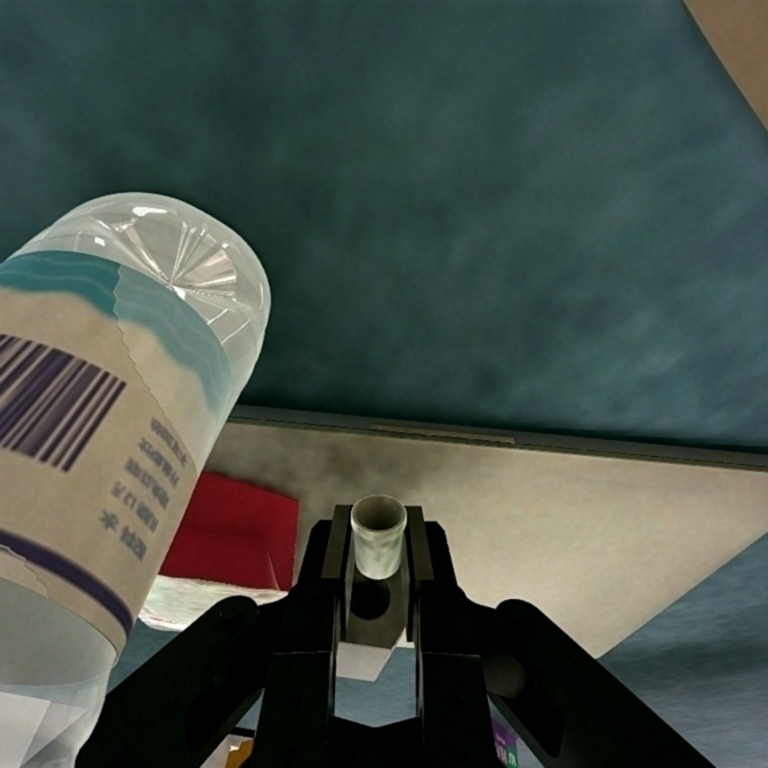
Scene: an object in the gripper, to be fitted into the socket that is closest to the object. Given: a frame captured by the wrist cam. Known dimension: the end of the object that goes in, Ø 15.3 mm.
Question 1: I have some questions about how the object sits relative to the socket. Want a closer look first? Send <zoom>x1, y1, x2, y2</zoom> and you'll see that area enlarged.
<zoom>260, 470, 450, 660</zoom>
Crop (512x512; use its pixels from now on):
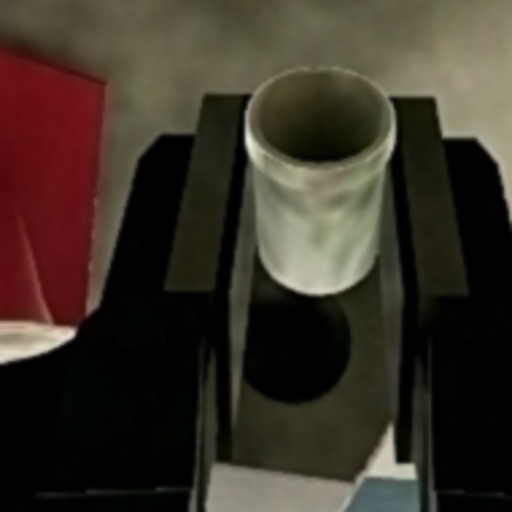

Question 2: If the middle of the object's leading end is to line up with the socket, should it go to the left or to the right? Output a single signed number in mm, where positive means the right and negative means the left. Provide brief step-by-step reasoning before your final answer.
Leading end at (317, 251), socket at (290, 337)
Gap along the axis ≈ 25.2 mm
Pushed straight in, it lands at (288, 337)
Its miss has a component of 2.9 px to the left
Scale that way ≈ 7.4 px/mm
Offset = 2.9 / 7.4 = 0.4 mm
So: 0.4

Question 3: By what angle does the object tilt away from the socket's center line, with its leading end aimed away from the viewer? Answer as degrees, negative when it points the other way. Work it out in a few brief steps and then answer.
Leading end at (317, 251)
20 mm back along its center line: (320, 127)
If it were straight, that would be at (347, 168)
The difference has a component of 33.1 px away from the viewer
At about 7.84 px/mm, that's 33.1 / 7.84 = 4.2 mm
Its rear end leans asin(4.2 / 20) = 12° that way, so its leading end points toward the viewer
So: -12

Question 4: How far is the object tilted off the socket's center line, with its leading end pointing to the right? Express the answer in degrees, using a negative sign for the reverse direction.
13

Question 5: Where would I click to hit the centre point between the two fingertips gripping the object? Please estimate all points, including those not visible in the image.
(317, 189)

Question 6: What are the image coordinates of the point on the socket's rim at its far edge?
(310, 281)

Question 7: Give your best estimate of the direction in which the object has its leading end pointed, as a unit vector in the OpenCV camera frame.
[-0.02, 0.89, 0.45]
